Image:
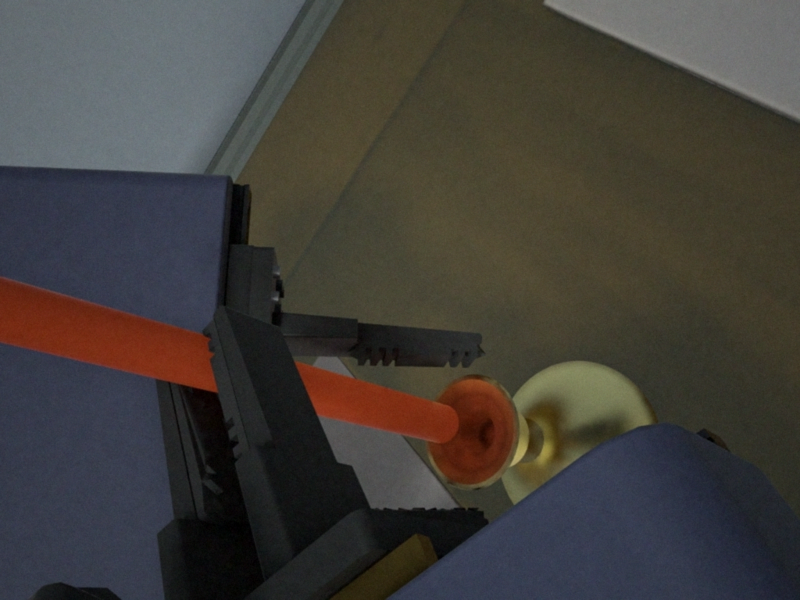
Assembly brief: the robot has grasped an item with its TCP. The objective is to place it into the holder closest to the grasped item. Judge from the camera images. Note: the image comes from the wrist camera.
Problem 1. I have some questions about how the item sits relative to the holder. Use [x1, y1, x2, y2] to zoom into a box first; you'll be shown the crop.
[310, 280, 550, 520]
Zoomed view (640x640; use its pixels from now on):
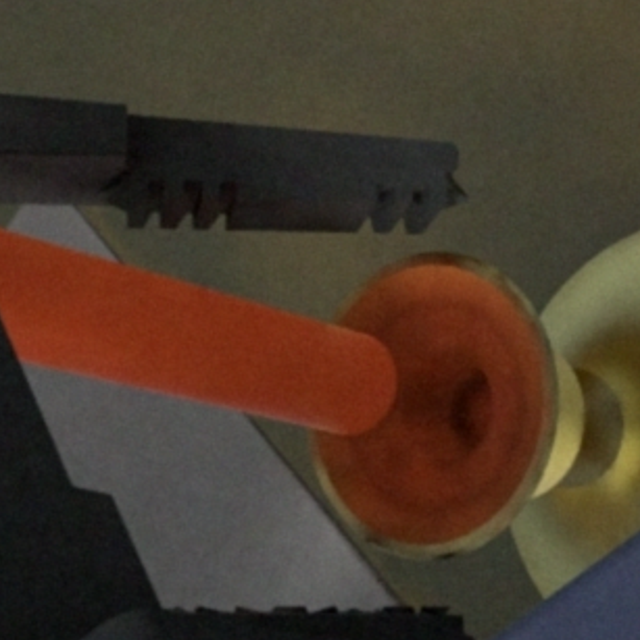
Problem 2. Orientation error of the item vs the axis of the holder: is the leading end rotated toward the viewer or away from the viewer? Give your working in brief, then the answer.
Leading end at (358, 385)
50 mm back along its center line: (61, 308)
If it were straight, that would be at (43, 330)
The difference has a component of 13.9 px toward the viewer
At about 7.23 px/mm, that's 13.9 / 7.23 = 1.9 mm
Its rear end leans asin(1.9 / 50) = 2° that way, so its leading end points away from the viewer
So: away
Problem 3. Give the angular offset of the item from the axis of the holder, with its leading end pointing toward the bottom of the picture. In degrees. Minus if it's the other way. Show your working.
Leading end at (358, 385)
50 mm back along its center line: (61, 308)
If it were straight, that would be at (43, 330)
The difference has a component of 24.7 px toward the top of the picture
At about 10.59 px/mm, that's 24.7 / 10.59 = 2.3 mm
Its rear end leans asin(2.3 / 50) = 3° that way, so its leading end points toward the bottom of the picture
So: 3
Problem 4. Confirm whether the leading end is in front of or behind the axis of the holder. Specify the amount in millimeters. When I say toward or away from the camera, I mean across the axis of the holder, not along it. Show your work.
Leading end at (358, 385), holder at (422, 402)
Gap along the axis ≈ 6.2 mm
Pushed straight in, it lands at (390, 390)
Its miss has a component of 34.0 px away from the viewer
Scale that way ≈ 7.03 px/mm
Offset = 34.0 / 7.03 = 4.8 mm
So: behind, 4.8 mm
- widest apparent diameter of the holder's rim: 270 px
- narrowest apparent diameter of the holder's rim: 218 px
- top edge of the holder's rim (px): (443, 270)
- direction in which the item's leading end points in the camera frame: [0.61, 0.27, 0.74]
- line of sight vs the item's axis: 35°
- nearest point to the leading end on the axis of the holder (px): (391, 397)
